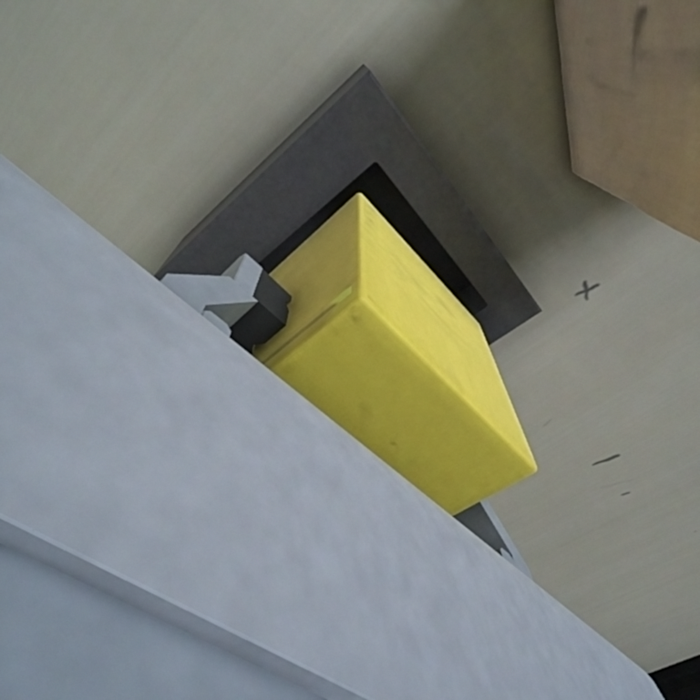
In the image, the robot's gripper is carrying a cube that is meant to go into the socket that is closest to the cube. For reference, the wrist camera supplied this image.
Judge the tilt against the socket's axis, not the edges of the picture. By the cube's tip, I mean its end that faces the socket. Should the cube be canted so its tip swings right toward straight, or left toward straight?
Left

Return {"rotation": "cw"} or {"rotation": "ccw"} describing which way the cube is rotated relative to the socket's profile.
{"rotation": "ccw"}

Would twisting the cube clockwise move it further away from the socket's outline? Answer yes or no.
No

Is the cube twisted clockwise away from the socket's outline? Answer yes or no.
No

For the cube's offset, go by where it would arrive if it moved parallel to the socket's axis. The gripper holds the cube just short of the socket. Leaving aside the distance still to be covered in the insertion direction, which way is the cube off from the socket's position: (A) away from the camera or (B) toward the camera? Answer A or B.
A

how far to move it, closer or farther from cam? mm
closer, 5 mm

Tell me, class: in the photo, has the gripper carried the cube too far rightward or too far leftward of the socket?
It has carried it too far leftward.

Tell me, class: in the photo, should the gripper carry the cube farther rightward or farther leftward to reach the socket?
It should carry it farther rightward.
